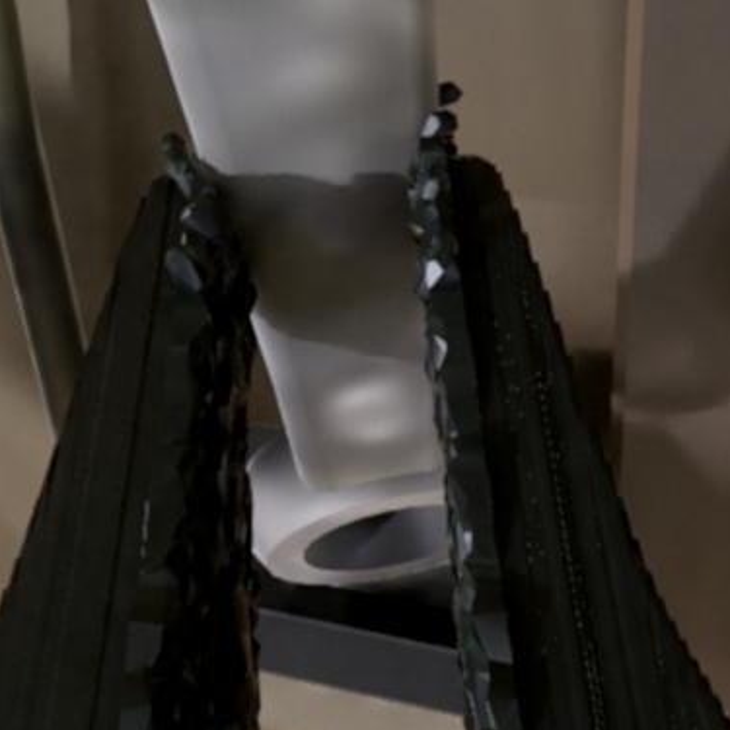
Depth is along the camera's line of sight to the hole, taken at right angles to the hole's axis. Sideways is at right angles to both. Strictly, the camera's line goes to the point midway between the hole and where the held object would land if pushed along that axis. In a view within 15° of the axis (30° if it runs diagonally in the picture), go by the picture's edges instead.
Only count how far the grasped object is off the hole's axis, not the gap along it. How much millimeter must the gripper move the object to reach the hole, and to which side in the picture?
4.5 mm to the left
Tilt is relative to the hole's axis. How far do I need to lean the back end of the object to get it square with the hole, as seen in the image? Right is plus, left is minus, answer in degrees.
-3°
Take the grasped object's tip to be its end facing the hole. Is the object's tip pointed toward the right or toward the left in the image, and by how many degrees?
Toward the left, 3°
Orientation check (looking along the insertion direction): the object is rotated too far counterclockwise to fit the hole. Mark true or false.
True
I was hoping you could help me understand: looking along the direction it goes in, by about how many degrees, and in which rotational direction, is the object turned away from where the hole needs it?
24° counterclockwise
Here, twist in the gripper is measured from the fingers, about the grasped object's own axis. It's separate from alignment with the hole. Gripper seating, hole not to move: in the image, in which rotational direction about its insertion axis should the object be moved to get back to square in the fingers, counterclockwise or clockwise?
Clockwise
